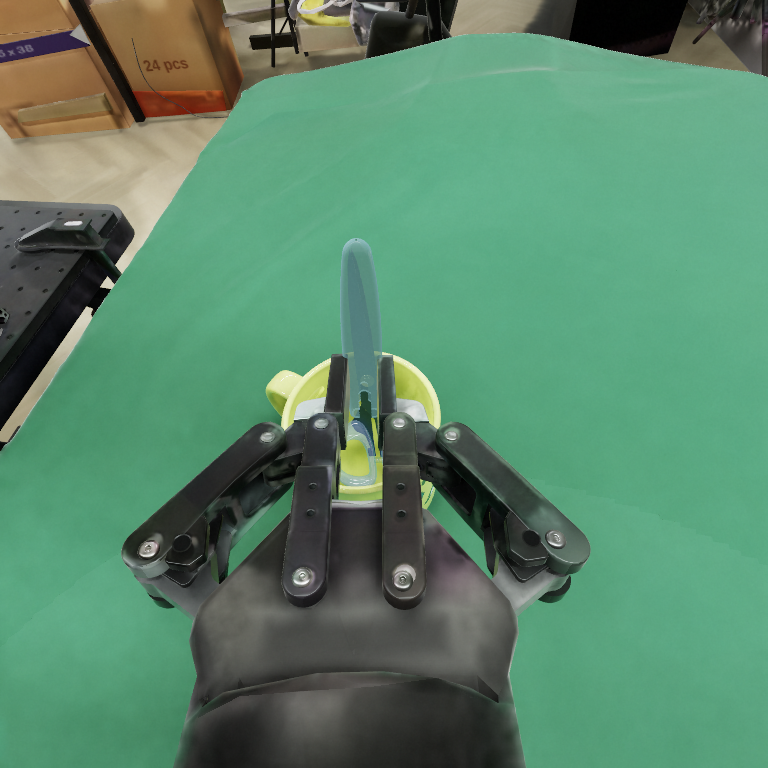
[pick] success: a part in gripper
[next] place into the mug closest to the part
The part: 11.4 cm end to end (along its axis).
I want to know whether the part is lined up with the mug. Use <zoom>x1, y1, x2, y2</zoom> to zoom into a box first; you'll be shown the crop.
<zoom>250, 290, 550, 590</zoom>
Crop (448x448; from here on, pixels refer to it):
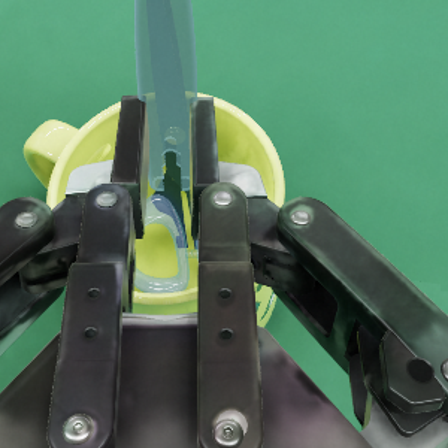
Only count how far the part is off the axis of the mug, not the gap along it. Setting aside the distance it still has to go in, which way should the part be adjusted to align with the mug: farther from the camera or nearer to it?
Farther
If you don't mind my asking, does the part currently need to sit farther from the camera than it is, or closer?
farther
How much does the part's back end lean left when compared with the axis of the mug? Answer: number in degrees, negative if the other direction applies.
-6
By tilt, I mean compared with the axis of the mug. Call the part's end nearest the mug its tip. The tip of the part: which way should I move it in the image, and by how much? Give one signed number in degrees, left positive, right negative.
-6°
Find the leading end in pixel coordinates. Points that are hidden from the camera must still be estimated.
[172, 183]
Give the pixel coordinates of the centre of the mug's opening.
[163, 185]
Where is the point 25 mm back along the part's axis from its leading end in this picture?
[170, 146]
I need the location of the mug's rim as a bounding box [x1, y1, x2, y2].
[54, 97, 275, 293]
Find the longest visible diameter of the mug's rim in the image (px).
223
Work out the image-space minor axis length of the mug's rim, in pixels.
194
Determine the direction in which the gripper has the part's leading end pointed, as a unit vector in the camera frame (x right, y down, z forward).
[-0.01, 0.53, 0.85]
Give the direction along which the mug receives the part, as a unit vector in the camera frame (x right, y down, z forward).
[0.09, 0.53, 0.84]
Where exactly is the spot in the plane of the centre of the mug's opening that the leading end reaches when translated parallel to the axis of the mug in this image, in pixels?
[173, 185]
